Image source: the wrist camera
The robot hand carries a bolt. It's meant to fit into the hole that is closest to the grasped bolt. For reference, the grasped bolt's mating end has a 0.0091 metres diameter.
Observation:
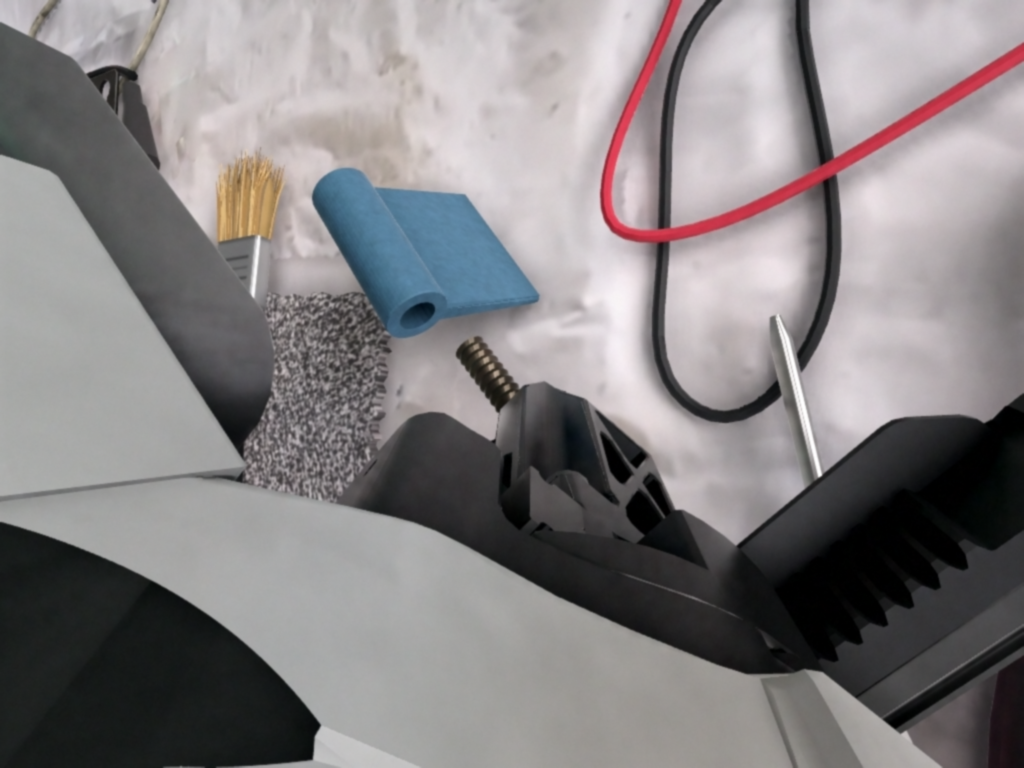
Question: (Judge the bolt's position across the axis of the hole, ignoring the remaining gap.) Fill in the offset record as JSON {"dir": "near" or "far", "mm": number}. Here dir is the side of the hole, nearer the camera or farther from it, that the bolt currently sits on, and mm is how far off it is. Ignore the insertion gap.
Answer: {"dir": "far", "mm": 4}
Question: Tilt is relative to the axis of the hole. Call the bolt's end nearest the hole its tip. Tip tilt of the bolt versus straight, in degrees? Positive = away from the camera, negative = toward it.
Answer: +5°
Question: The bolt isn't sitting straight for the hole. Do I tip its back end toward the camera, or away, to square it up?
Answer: Away
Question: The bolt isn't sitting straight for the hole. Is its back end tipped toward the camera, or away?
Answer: Toward
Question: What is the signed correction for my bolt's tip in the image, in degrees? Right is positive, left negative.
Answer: 3°
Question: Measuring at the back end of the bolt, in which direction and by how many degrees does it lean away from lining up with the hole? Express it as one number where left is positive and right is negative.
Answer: -3°
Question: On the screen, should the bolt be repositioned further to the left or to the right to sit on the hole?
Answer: It should be repositioned further to the left.
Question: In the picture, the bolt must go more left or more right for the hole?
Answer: More left
